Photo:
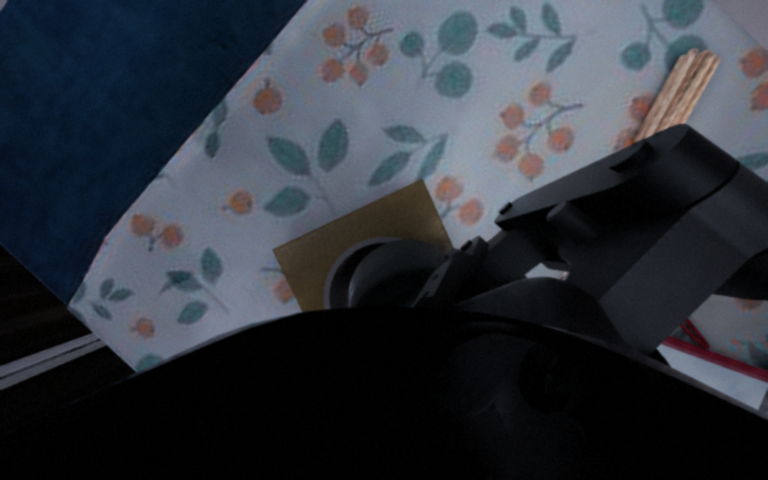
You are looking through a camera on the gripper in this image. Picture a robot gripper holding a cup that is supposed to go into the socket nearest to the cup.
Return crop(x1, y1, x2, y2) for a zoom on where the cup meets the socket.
crop(270, 150, 530, 410)
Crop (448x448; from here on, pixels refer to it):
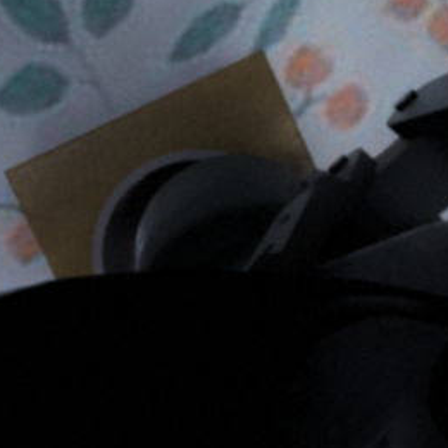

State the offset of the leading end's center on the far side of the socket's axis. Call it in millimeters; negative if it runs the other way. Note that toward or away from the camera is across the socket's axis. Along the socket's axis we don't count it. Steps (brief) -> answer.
Leading end at (236, 253), socket at (198, 257)
Gap along the axis ≈ 5.3 mm
Pushed straight in, it lands at (235, 249)
Its miss has a component of 9.2 px toward the camera
Scale that way ≈ 2.46 px/mm
Offset = 9.2 / 2.46 = 3.7 mm
Final answer: -3.7

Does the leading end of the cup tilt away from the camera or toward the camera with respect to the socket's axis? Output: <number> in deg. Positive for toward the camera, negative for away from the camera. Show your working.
If it were straight, the cup would be seen about 18° from end-on
It's seen about 23° from end-on
Its rear end leans 23 - 18 = 5° away from the camera, so its leading end points toward the camera
Final answer: 5
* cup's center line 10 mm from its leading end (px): (239, 264)
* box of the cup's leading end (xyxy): [135, 153, 336, 346]
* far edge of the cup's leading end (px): (233, 346)
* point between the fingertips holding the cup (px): (251, 280)
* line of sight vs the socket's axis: 18°
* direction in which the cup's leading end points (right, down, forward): [-0.02, -0.14, 0.99]
